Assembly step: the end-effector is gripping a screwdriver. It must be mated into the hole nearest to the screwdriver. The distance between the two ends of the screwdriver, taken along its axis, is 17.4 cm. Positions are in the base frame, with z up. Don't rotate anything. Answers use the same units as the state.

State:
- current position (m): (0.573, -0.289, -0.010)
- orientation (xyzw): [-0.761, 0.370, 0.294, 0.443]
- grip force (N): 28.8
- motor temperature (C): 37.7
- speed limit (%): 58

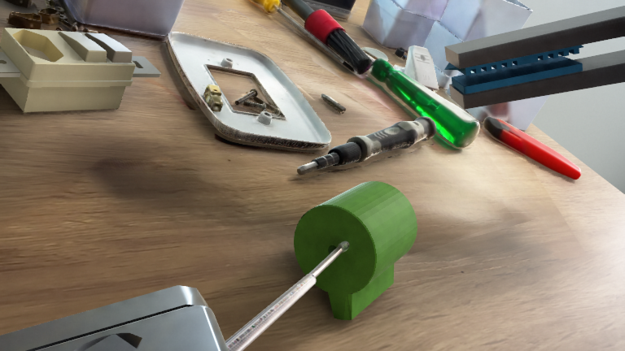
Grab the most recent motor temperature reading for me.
37.7 C
